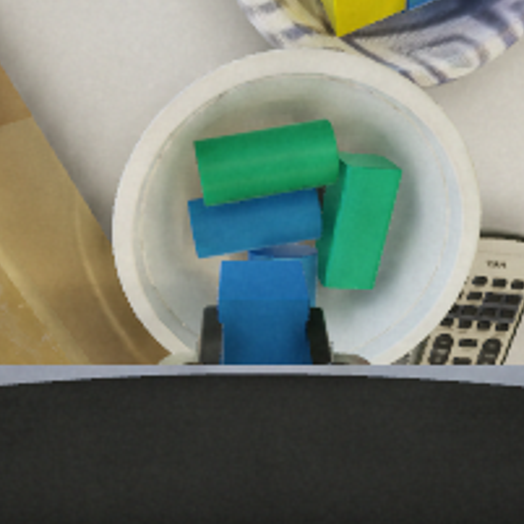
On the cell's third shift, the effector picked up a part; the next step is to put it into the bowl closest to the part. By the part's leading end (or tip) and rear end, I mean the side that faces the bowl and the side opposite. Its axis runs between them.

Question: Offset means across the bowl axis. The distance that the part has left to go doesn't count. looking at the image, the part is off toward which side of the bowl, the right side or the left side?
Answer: the left side

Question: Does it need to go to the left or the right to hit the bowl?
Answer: right

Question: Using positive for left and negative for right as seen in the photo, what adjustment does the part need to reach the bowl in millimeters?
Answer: -20.2 mm

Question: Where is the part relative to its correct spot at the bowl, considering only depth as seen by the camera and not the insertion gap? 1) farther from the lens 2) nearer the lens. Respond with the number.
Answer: 1
